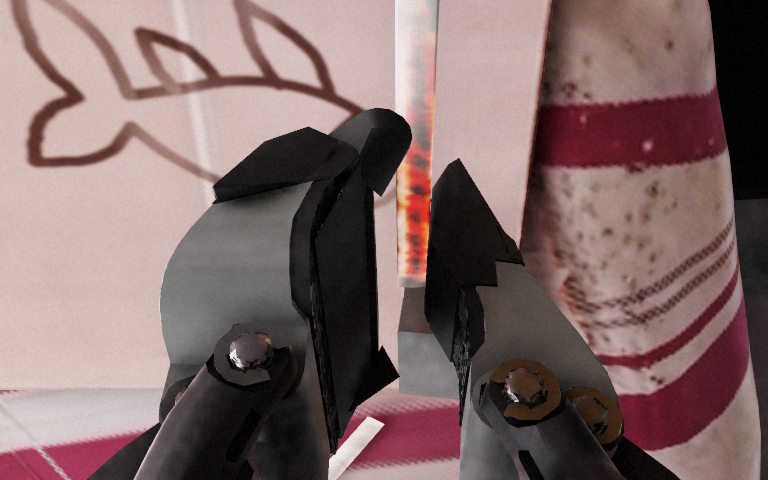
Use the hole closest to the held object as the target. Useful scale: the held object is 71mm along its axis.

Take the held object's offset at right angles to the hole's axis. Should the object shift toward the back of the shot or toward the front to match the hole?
Toward the back

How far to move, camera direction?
2 mm away from the camera.

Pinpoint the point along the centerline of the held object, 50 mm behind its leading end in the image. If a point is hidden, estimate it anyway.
[415, 86]

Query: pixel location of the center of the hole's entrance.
[444, 302]

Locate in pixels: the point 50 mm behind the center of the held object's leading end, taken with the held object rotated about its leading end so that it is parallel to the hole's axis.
[412, 87]

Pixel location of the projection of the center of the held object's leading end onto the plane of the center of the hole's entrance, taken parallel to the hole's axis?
[412, 307]

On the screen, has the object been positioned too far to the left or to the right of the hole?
It has been positioned too far to the left.

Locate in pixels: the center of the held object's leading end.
[412, 286]

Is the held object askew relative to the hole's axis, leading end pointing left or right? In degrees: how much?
0°

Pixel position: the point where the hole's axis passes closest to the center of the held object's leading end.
[445, 280]

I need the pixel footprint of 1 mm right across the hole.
4.5

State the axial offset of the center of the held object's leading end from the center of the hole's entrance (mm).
8 mm

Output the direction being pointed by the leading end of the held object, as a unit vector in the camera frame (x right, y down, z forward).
[0.02, 0.70, 0.71]

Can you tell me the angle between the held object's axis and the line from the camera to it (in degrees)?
40°

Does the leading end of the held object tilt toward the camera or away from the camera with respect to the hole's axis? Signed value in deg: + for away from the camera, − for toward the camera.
-1
